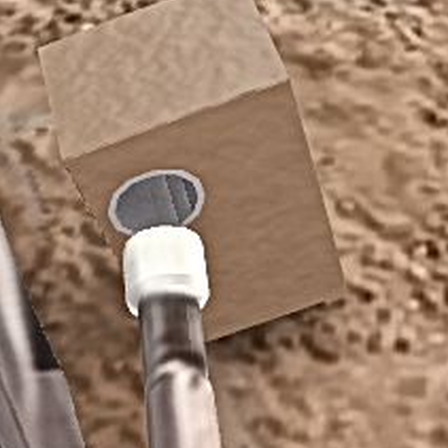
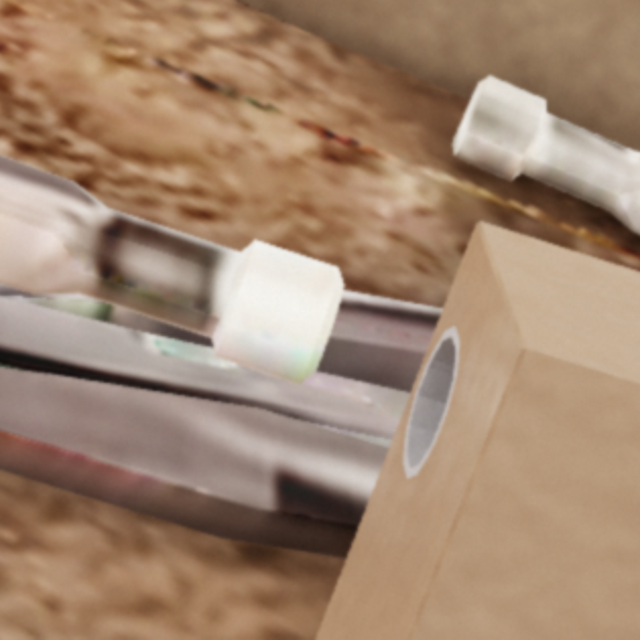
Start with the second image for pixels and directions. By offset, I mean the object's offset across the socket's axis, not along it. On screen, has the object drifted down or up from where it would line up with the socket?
Up
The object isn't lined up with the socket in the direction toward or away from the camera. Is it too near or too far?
Too near
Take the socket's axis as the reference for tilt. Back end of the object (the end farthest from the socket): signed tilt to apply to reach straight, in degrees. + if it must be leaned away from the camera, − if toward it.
-8°
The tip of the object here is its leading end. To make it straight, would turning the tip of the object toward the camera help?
No
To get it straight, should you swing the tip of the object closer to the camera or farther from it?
farther
